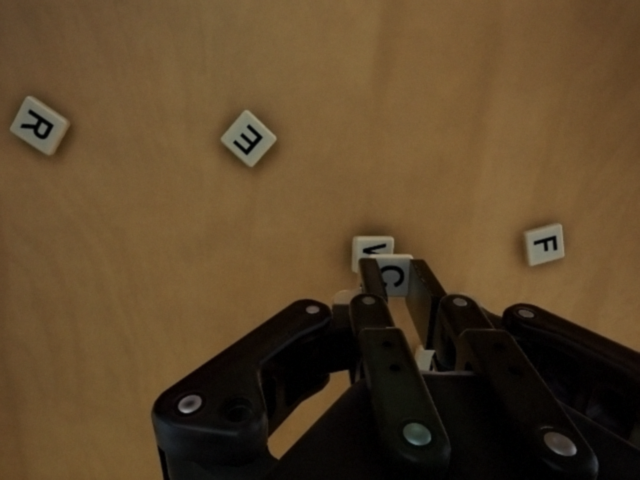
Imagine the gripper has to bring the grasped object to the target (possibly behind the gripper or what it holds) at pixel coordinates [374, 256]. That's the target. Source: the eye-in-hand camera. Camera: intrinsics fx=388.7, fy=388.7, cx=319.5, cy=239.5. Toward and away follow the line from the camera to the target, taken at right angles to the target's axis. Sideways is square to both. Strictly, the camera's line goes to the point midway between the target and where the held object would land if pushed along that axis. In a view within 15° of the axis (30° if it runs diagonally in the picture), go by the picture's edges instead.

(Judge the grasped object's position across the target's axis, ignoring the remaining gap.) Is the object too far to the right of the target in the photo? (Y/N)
Y
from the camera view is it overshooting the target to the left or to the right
to the right
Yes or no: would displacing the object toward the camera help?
Yes
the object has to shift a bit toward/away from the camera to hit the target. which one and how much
toward, 1.8 mm
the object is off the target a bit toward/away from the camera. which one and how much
away, 1.8 mm
